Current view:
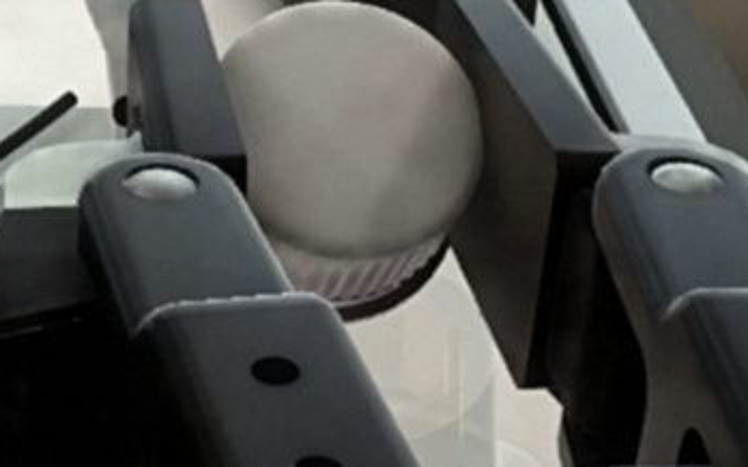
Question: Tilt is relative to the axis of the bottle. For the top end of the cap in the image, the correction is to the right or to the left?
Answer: left
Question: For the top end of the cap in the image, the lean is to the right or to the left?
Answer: right
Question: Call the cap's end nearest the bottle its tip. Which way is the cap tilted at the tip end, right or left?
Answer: Left
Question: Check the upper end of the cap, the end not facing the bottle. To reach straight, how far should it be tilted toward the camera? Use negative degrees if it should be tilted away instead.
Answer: -29.1°
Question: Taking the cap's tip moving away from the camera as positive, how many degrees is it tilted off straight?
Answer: 29.1°
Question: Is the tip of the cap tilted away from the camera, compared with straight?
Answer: Yes
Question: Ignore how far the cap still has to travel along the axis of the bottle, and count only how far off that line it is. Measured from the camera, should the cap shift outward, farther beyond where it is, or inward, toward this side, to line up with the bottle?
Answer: Inward
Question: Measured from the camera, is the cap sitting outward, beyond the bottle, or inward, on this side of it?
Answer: Outward
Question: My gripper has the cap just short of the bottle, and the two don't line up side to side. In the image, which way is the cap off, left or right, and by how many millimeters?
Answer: Left, 3.2 mm
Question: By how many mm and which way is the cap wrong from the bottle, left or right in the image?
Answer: 3.2 mm left
